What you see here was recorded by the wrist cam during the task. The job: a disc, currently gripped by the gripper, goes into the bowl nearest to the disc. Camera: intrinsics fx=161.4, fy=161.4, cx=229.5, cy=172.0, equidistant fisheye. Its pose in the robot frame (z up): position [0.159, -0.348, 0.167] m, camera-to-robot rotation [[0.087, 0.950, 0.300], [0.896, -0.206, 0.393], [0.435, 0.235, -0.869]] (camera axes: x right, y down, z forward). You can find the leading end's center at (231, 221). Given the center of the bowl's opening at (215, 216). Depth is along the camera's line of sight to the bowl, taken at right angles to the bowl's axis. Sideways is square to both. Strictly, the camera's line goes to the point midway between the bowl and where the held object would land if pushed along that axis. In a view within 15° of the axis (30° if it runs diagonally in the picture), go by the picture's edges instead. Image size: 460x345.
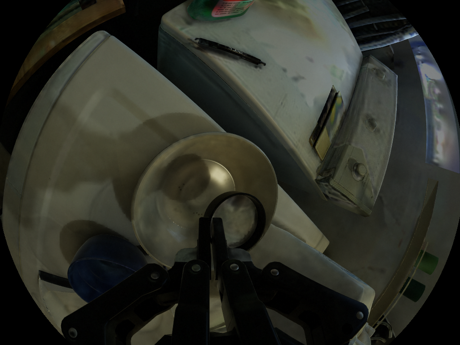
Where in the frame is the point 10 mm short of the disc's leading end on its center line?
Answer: (237, 224)
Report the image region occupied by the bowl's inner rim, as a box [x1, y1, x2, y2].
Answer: [134, 135, 276, 271]
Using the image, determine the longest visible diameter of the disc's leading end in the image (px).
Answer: 60 px
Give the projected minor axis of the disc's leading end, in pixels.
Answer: 52 px
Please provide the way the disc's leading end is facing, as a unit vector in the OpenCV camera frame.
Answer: [-0.44, -0.01, 0.90]
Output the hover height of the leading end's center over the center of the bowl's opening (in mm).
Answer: 14.0 mm
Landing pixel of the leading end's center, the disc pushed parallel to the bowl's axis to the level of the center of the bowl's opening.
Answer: (224, 213)
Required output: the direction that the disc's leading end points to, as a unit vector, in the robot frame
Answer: [0.22, -0.04, -0.97]
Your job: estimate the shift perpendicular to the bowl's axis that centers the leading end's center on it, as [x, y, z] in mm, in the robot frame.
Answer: [0.0, -8.6, 0.0]
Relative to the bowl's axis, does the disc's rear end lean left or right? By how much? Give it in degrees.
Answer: right, 8°
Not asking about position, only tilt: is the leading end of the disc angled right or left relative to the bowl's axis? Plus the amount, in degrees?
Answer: left, 8°
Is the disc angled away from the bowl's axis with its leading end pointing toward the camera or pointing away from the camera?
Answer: away
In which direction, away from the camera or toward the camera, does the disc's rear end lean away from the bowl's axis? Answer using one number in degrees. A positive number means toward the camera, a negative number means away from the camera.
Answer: 10
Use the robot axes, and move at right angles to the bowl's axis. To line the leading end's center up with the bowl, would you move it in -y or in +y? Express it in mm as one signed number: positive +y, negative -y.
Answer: -8.6
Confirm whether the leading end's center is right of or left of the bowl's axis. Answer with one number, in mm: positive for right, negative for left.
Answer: 7.7
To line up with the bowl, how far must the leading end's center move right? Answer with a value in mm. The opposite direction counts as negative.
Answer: -7.7
